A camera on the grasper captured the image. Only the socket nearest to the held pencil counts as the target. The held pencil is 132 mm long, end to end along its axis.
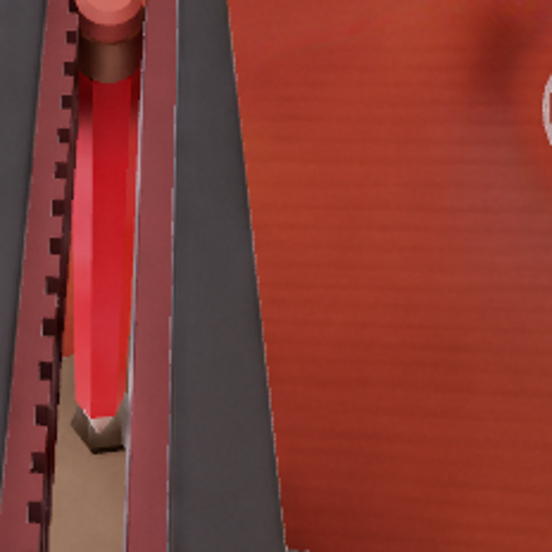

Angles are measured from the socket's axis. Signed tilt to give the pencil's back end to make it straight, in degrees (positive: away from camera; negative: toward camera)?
-2.8°
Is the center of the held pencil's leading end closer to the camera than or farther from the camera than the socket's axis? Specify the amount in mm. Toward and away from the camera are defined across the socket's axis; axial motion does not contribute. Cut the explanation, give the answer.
4 mm closer
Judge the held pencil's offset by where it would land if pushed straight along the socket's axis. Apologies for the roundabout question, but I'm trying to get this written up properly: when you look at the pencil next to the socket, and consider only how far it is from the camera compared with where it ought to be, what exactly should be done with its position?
Move it farther from the camera
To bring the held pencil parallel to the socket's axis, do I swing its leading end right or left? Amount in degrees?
1.6 deg right
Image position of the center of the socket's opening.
[107, 420]
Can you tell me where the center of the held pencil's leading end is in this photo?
[99, 433]
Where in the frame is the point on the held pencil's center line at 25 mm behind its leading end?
[100, 381]
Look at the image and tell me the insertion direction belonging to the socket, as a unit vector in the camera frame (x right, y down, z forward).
[0.01, 0.45, 0.89]
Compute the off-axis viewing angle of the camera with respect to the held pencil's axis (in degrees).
18.6
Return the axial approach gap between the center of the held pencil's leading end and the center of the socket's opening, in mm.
5
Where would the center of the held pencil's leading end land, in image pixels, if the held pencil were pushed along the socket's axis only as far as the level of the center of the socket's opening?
[99, 440]
